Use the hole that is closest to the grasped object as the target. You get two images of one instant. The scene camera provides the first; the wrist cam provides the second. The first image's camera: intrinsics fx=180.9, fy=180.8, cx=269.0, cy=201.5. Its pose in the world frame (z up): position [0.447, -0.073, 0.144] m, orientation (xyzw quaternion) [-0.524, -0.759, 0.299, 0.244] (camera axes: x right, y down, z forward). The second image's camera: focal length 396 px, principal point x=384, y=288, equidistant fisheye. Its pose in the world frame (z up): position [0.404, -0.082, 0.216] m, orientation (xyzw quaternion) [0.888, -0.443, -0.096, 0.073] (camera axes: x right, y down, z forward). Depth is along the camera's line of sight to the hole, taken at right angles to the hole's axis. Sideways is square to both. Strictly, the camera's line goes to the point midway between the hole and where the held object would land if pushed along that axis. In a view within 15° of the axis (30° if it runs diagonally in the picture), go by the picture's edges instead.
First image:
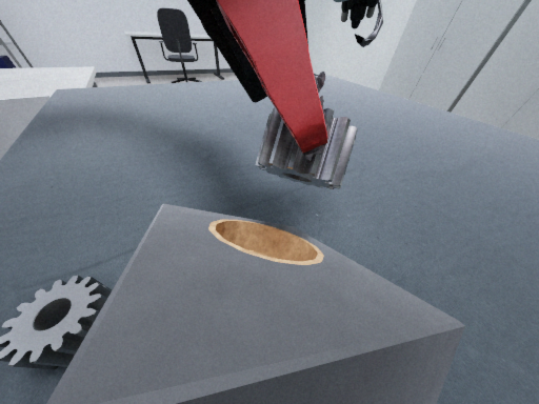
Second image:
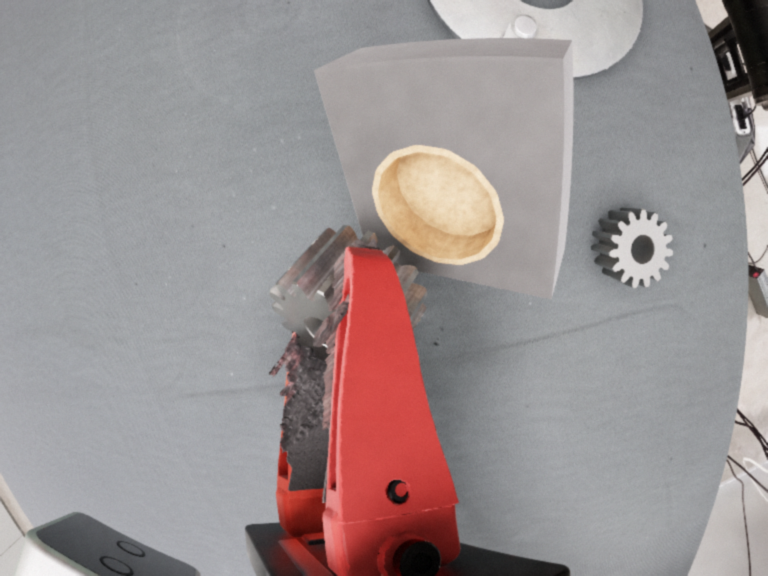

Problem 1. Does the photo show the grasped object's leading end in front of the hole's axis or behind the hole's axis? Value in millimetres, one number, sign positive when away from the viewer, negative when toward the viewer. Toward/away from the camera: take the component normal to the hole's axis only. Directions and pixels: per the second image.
14
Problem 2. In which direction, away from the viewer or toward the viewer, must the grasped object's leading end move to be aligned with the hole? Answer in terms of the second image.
Toward
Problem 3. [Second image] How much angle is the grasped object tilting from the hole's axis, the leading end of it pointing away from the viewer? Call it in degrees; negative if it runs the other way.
-2
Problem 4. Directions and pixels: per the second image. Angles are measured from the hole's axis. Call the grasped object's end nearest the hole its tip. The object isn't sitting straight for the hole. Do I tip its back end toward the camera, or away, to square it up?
Toward
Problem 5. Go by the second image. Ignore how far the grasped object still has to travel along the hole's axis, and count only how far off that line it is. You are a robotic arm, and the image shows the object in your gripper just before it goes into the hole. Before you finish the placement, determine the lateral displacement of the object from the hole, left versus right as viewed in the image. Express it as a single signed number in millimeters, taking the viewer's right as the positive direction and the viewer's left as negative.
-4 mm
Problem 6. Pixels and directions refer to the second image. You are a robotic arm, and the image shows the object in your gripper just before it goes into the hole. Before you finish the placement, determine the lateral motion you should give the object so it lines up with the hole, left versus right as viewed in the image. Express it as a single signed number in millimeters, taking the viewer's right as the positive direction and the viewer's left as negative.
+4 mm
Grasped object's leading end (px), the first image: x=296, y=177
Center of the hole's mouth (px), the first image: x=266, y=237
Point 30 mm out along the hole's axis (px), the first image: x=285, y=169
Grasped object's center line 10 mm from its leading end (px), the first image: x=302, y=157
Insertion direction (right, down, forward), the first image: [-0.26, 0.96, 0.07]
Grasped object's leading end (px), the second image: x=369, y=276
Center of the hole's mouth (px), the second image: x=434, y=209
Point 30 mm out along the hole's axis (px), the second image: x=395, y=264
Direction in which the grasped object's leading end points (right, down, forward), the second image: [0.49, -0.68, 0.54]
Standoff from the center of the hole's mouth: 29 mm
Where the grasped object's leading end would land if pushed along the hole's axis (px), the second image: x=408, y=225
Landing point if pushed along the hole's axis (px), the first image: x=280, y=233
